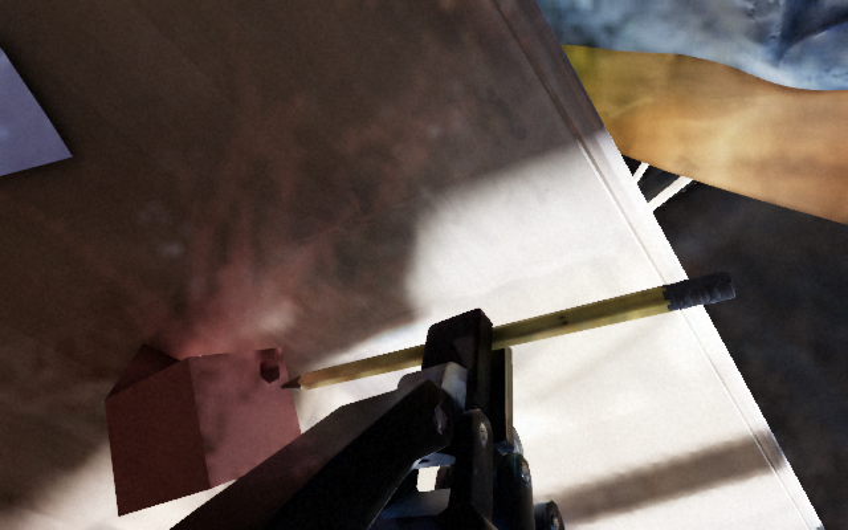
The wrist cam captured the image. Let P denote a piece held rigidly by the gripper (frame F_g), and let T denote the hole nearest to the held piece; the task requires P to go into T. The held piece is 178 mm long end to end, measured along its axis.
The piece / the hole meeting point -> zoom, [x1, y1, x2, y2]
[220, 330, 360, 470]
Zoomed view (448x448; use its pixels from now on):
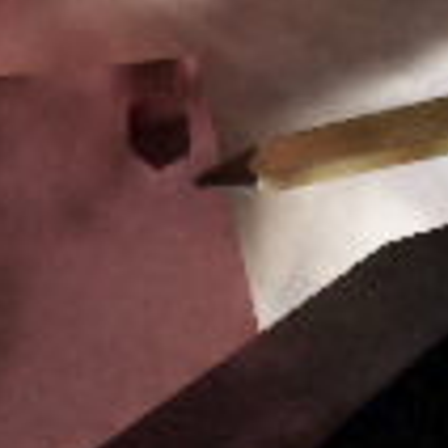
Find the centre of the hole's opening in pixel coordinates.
(159,131)
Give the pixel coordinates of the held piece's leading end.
(198,182)
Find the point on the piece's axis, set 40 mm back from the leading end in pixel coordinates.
(393,137)
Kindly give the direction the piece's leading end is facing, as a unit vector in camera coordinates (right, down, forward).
[-0.81, 0.29, 0.51]
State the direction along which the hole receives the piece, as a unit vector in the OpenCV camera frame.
[-0.82, 0.40, 0.40]
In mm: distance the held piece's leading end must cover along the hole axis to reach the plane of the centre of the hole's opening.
1.6 mm
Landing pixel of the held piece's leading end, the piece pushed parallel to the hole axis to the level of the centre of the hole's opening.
(191,185)
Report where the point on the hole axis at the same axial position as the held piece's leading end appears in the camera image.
(166,127)
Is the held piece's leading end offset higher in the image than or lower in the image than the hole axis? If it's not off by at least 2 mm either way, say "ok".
lower
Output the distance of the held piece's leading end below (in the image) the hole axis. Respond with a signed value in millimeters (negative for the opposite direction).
9.0
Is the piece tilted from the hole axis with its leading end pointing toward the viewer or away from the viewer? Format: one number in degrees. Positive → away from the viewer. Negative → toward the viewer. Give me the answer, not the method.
6.7
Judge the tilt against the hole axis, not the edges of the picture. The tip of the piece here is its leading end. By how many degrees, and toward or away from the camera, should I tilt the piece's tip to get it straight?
6.7 degrees, toward the camera.
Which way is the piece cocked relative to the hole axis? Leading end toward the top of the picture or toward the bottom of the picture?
up
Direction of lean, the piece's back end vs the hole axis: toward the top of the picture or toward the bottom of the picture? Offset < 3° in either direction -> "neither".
down
